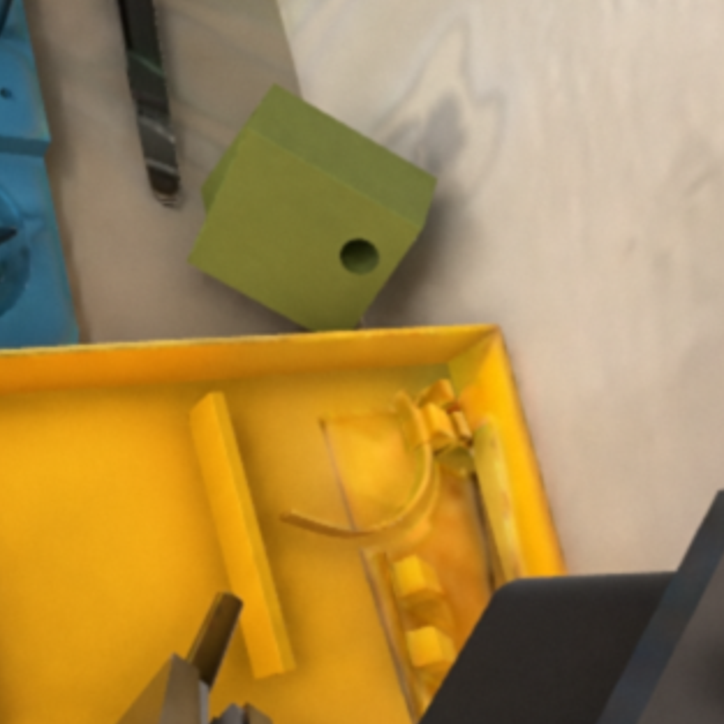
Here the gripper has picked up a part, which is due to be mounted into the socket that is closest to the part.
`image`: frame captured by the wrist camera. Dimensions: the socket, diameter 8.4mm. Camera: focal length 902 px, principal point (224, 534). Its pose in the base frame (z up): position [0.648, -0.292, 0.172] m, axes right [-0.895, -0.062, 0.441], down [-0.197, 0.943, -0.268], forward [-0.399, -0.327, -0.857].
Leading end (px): (230, 597)
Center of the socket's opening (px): (359, 256)
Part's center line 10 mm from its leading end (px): (206, 654)
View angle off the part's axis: 69°
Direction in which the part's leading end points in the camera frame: [0.37, -0.83, 0.42]
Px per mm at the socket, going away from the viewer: 4.2
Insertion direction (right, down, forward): [0.29, -0.73, 0.62]
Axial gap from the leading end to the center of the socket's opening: 90.5 mm
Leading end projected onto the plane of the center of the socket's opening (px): (349, 277)
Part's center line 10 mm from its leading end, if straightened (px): (211, 649)
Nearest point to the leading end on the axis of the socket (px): (240, 578)

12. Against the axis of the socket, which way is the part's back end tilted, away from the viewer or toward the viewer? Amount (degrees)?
14° away

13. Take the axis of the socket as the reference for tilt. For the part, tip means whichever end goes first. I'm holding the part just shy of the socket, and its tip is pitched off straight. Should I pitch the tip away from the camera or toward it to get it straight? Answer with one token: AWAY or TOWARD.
AWAY

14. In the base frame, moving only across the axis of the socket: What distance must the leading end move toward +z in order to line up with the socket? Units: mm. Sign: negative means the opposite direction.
5.3

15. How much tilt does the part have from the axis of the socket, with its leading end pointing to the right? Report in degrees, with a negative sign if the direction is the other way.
2

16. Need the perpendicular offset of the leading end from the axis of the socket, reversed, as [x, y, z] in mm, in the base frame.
[1.1, -1.7, 5.3]

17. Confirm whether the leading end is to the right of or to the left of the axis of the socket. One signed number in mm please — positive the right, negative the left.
-0.4

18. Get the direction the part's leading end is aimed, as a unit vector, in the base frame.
[-0.33, -0.94, 0.02]

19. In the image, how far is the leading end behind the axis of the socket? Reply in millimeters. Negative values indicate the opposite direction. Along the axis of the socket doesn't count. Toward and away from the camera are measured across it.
5.7

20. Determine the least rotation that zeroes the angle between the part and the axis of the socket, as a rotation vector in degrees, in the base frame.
[13, -5, -3]
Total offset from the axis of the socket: 5.7 mm
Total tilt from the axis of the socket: 14°
